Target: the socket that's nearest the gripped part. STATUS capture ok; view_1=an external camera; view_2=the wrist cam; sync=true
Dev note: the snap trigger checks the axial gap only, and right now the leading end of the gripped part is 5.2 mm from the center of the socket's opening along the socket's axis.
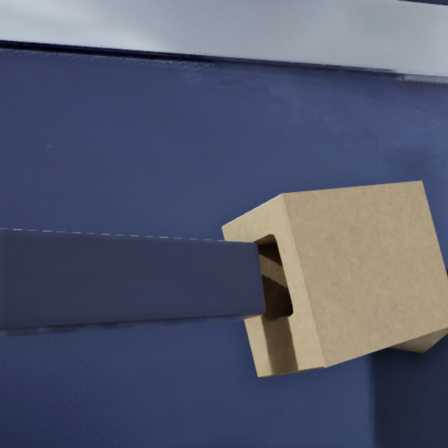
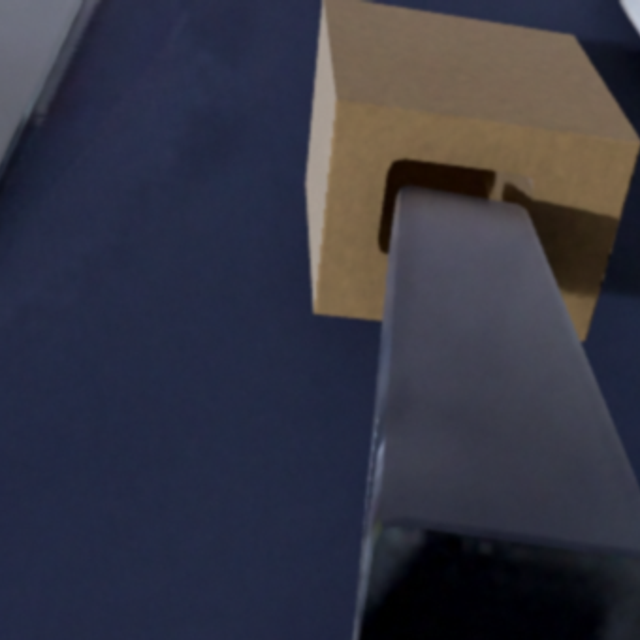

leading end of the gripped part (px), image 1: (248, 281)
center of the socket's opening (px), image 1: (269, 278)
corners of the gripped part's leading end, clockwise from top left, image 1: (229, 250), (259, 240), (268, 314), (238, 321)
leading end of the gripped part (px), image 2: (457, 235)
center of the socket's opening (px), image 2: (455, 215)
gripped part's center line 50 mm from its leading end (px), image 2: (475, 369)
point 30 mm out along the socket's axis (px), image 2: (489, 335)
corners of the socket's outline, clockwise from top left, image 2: (389, 156), (537, 176), (515, 270), (375, 254)
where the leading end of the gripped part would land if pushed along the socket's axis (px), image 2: (452, 217)
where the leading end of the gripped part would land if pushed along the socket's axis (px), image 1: (269, 277)

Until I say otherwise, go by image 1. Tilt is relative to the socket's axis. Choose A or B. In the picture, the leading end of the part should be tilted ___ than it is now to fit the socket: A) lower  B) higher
B

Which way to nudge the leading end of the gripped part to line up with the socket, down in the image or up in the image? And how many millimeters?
down, 0.3 mm

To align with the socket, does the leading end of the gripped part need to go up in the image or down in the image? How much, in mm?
down, 0.3 mm

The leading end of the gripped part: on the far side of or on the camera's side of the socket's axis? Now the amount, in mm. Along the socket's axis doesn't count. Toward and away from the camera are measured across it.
far side, 0.3 mm

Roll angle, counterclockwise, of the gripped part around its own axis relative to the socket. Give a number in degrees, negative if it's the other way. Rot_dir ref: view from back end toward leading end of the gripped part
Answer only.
-1

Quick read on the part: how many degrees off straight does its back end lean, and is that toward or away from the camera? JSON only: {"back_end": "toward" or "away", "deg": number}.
{"back_end": "toward", "deg": 11}

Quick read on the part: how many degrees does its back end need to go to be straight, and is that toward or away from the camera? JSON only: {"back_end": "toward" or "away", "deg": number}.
{"back_end": "away", "deg": 11}
